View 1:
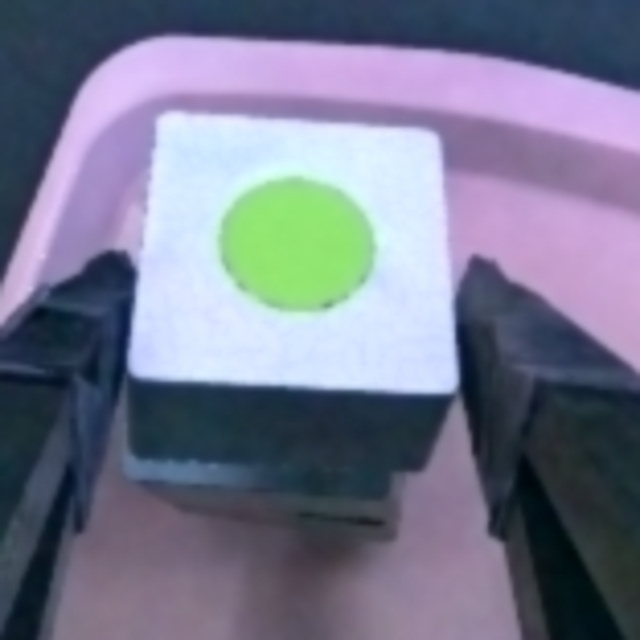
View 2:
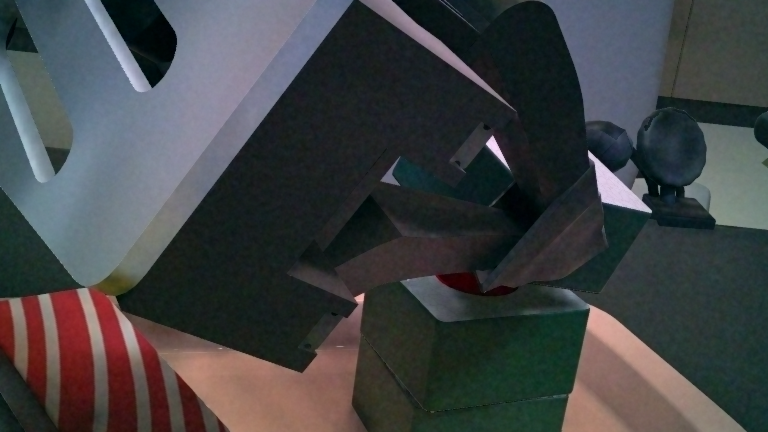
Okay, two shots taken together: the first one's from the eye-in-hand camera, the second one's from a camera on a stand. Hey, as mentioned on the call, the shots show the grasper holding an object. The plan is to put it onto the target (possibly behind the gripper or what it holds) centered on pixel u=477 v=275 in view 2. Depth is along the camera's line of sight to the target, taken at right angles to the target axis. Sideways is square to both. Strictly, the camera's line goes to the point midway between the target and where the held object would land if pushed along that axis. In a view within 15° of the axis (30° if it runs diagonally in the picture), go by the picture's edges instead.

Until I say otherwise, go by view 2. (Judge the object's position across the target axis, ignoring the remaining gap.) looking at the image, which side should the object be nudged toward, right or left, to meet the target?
left
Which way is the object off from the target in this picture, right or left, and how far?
Right, 2 mm
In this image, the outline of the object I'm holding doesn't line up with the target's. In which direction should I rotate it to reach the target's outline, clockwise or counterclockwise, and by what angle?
Clockwise, 5°.
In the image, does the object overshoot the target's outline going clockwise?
No.
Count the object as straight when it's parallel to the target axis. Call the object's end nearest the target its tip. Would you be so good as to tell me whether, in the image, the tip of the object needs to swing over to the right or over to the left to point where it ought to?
It needs to swing 19° over to the right.
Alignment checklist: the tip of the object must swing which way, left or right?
right
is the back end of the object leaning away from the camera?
no
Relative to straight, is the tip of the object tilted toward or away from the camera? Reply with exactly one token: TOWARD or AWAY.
AWAY
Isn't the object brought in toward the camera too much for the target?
Yes
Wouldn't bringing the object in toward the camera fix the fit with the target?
No
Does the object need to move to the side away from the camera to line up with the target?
Yes
